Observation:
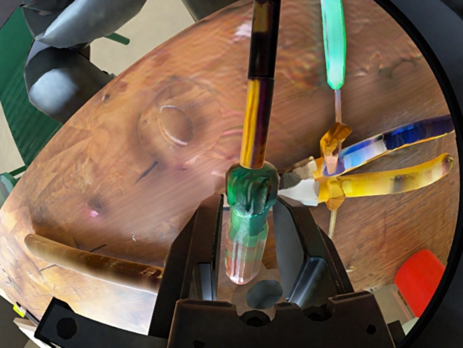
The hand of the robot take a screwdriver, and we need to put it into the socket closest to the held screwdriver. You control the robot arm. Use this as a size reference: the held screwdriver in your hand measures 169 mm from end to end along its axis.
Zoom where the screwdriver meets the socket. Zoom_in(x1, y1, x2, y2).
zoom_in(130, 130, 320, 320)
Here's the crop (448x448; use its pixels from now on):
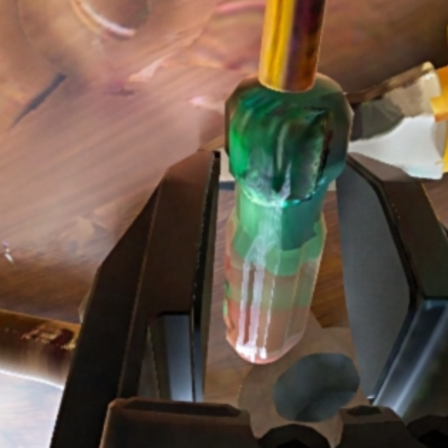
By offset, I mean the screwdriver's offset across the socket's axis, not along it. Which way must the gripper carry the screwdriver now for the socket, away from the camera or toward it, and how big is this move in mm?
Toward the camera, 7 mm.
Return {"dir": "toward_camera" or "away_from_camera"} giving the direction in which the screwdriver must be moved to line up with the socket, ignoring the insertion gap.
{"dir": "toward_camera"}
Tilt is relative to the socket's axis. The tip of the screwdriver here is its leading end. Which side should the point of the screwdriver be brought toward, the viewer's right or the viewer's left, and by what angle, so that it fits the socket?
The viewer's right, 19°
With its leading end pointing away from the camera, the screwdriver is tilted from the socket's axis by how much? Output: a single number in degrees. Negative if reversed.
16
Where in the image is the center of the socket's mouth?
(315, 386)
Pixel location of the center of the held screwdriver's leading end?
(261, 342)
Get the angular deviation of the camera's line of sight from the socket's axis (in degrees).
40°
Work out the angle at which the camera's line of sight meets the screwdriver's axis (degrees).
35°
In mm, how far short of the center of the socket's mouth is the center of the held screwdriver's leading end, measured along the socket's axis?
21 mm
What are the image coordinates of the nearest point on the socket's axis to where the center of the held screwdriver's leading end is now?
(296, 344)
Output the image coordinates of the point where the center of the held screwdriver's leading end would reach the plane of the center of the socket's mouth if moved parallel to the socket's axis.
(282, 383)
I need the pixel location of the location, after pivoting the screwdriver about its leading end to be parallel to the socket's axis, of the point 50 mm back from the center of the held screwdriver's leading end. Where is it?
(195, 204)
